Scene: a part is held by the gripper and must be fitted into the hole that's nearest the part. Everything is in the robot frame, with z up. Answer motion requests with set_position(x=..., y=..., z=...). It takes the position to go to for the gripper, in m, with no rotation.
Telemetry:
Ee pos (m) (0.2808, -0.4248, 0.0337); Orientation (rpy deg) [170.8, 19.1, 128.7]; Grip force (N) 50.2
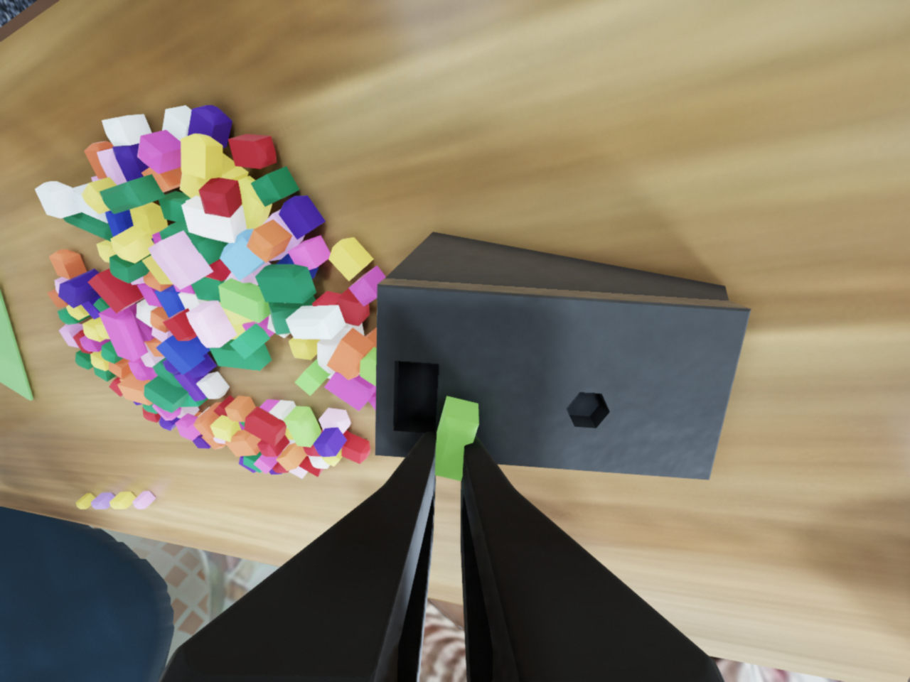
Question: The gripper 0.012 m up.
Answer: set_position(x=0.2808, y=-0.4248, z=0.0457)
